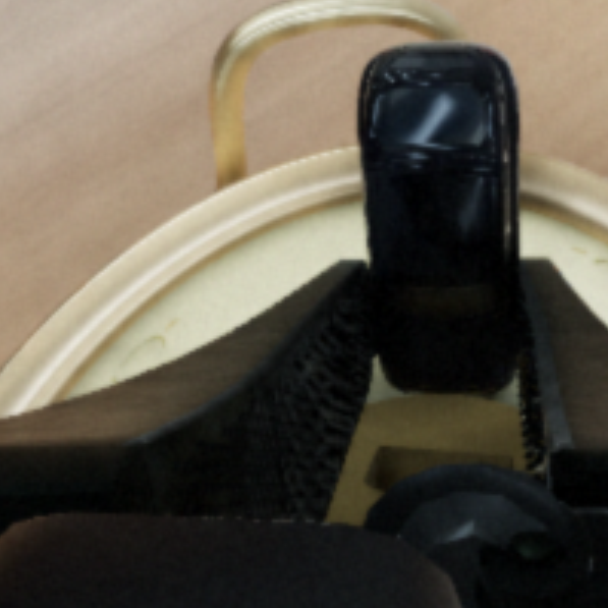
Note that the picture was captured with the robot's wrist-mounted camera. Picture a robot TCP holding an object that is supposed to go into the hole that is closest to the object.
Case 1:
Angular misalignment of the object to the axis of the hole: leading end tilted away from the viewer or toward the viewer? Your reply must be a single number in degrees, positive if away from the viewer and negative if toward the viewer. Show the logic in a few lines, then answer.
If it were straight, the object would be seen about 63° from end-on
It's seen about 52° from end-on
Its rear end leans 63 - 52 = 11° toward the viewer, so its leading end points away from the viewer
Final answer: +11

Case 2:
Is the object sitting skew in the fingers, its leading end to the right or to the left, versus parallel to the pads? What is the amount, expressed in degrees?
Right, 1°

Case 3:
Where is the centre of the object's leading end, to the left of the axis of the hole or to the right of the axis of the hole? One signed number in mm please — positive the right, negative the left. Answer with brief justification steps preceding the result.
Leading end at (452, 387), hole at (442, 473)
Gap along the axis ≈ 17.8 mm
Pushed straight in, it lands at (445, 473)
Its miss has a component of 3.8 px to the right
Scale that way ≈ 5.02 px/mm
Offset = 3.8 / 5.02 = 0.8 mm
Final answer: +0.8

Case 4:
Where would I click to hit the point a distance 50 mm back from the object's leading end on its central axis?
(442, 146)

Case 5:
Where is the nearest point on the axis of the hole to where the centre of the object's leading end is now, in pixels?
(448, 386)

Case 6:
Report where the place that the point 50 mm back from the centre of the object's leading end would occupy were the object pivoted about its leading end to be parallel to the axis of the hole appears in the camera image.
(471, 136)
